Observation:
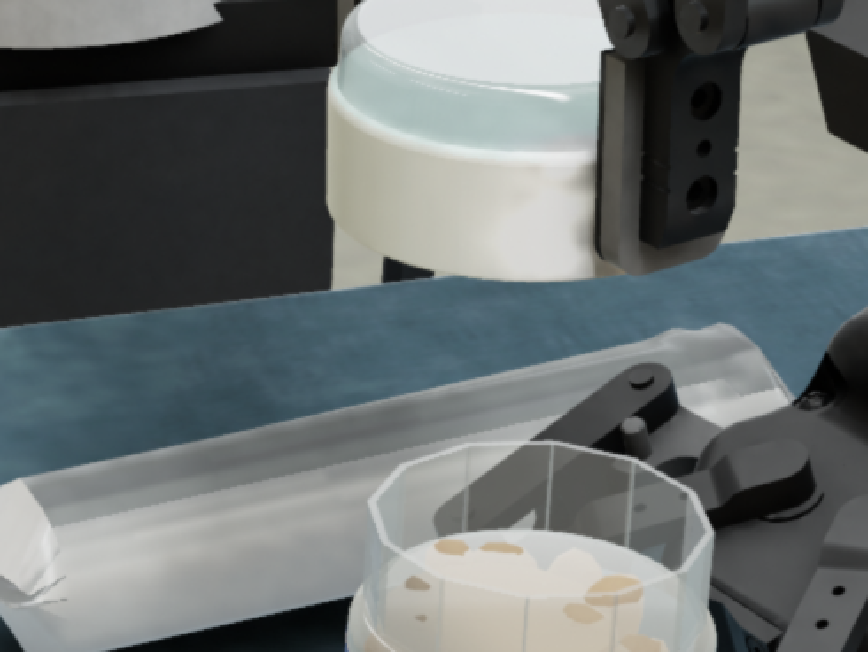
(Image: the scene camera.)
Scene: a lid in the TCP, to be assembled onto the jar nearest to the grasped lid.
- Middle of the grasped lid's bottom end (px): (526, 203)
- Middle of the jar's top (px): (539, 515)
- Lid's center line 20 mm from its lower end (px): (529, 92)
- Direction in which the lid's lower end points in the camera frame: [-0.02, 0.90, 0.44]
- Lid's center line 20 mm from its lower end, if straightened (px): (533, 93)
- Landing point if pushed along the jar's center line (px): (508, 522)
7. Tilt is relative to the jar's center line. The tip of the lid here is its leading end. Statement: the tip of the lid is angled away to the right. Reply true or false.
true
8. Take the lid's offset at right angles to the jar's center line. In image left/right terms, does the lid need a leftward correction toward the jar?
No
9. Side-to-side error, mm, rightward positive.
-5.3 mm
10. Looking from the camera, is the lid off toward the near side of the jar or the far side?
Near side
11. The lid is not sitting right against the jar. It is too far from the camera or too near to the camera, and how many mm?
Too near to the camera, by 3.4 mm.
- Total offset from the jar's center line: 0.0063 m
